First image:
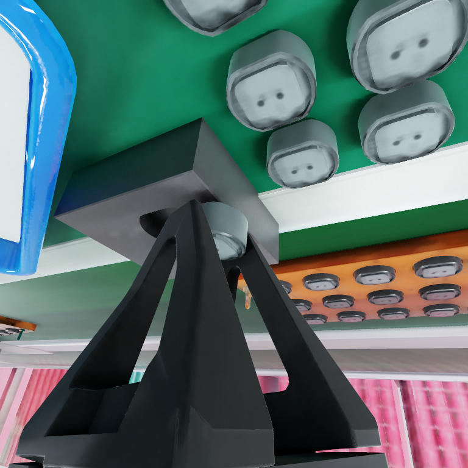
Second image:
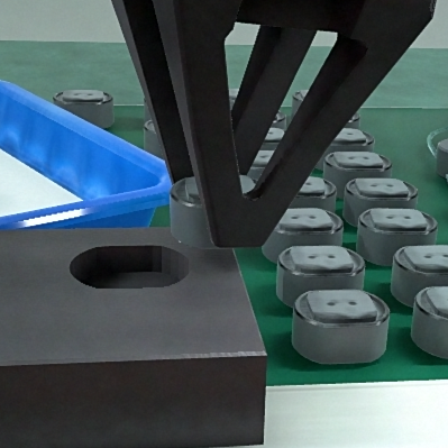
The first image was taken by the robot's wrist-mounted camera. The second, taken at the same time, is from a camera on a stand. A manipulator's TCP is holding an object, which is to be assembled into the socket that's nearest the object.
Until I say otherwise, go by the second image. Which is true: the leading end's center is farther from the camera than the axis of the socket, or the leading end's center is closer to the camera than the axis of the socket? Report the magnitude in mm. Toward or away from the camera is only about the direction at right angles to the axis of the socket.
Farther, 9.1 mm
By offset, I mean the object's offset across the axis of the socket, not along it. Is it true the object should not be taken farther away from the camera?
Yes
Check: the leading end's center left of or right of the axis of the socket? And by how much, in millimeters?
Right, 24.9 mm
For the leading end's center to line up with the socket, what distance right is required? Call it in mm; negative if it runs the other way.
-24.9
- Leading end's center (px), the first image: (212, 219)
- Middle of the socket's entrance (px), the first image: (175, 227)
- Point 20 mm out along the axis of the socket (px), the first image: (168, 267)
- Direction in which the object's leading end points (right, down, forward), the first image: [0.09, -0.87, 0.48]
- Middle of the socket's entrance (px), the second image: (130, 266)
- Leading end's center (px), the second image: (221, 233)
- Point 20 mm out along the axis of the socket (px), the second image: (128, 195)
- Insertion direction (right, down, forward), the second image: [-0.05, 0.87, 0.49]
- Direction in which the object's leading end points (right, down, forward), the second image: [-0.03, 0.86, 0.51]
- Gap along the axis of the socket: 6.0 mm
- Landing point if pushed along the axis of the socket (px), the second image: (220, 253)
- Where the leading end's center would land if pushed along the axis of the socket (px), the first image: (214, 207)
